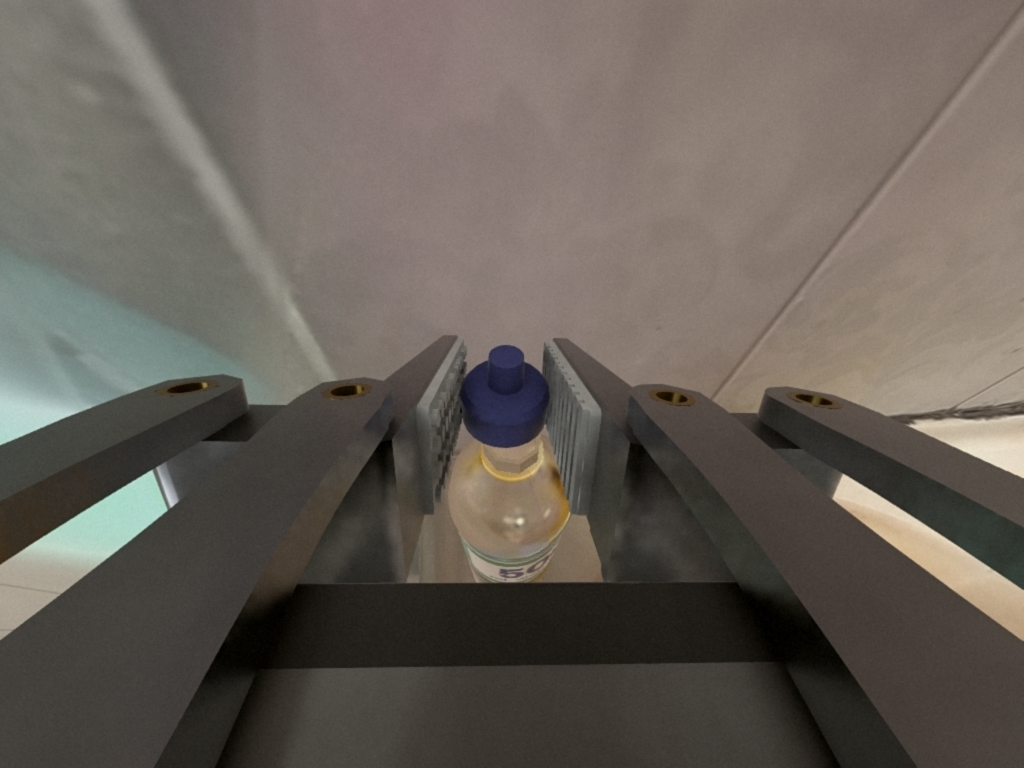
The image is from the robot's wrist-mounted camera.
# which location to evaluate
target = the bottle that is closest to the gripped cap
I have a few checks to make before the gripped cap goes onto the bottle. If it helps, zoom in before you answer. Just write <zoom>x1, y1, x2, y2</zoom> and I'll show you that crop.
<zoom>450, 340, 630, 520</zoom>
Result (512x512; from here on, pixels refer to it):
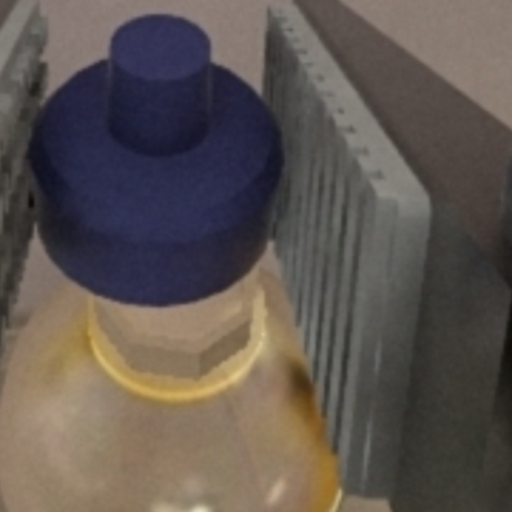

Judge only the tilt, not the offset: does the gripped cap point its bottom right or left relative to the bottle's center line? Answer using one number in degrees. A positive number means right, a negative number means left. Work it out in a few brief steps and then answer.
Bottom at [155, 206]
20 mm back along its center line: [160, 63]
If it were straight, that would be at [153, 74]
The difference has a component of 5.9 px right
At about 11.25 px/mm, that's 5.9 / 11.25 = 0.5 mm
Its back end leans asin(0.5 / 20) = 1° that way, so its bottom points left
=> -1

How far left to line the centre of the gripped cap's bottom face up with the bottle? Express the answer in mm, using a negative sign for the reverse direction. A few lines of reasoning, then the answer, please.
Bottom at [155, 206], bottle at [178, 277]
Gap along the axis ≈ 14.9 mm
Pushed straight on, it lands at [155, 280]
Its miss has a component of 22.2 px left
Scale that way ≈ 8.56 px/mm
Offset = 22.2 / 8.56 = 2.6 mm
=> -2.6

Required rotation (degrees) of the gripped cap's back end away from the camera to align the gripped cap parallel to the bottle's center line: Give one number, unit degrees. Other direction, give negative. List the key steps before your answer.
If it were straight, the gripped cap would be seen about 35° from end-on
It's seen about 40° from end-on
Its back end leans 40 - 35 = 5° away from the camera, so its bottom points towards the camera
=> -5
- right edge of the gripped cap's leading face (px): [274, 209]
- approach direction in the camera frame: [-0.01, 0.65, 0.76]
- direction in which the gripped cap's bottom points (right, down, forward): [-0.04, 0.70, 0.71]
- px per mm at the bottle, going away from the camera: 7.4
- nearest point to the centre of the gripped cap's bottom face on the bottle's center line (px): [179, 202]
